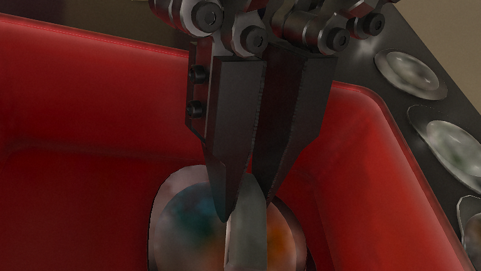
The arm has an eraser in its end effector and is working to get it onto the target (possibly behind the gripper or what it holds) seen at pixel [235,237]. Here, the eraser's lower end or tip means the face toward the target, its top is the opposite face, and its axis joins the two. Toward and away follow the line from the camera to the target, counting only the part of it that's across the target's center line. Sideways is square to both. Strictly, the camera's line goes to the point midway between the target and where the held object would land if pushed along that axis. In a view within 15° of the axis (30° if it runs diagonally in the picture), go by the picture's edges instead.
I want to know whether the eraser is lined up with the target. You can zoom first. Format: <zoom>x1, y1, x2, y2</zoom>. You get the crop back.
<zoom>130, 71, 330, 271</zoom>
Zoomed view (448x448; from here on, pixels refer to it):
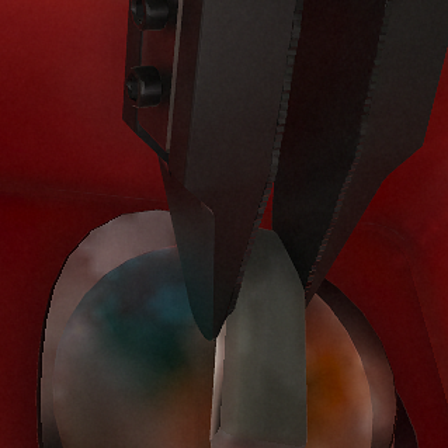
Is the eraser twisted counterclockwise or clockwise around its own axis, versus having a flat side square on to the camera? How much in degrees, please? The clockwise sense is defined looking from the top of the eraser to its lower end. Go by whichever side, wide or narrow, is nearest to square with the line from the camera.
30° counterclockwise
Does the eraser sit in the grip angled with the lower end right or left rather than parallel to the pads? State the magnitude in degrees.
1° right
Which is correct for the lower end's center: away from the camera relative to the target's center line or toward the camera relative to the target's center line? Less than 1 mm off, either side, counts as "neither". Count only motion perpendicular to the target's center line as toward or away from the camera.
neither
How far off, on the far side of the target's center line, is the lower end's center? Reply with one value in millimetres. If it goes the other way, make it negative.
0
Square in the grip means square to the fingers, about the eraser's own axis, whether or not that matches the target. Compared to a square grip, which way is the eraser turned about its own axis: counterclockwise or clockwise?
clockwise
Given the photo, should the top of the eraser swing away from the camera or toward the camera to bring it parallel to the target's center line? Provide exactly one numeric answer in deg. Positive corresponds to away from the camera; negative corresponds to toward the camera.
1
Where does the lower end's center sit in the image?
(251, 349)
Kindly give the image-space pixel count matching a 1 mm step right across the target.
6.1
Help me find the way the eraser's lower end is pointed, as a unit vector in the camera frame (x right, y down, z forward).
[-0.30, 0.63, 0.72]
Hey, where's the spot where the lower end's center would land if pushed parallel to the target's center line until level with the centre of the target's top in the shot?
(235, 373)
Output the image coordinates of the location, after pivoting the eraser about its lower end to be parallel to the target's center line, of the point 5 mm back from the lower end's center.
(261, 334)
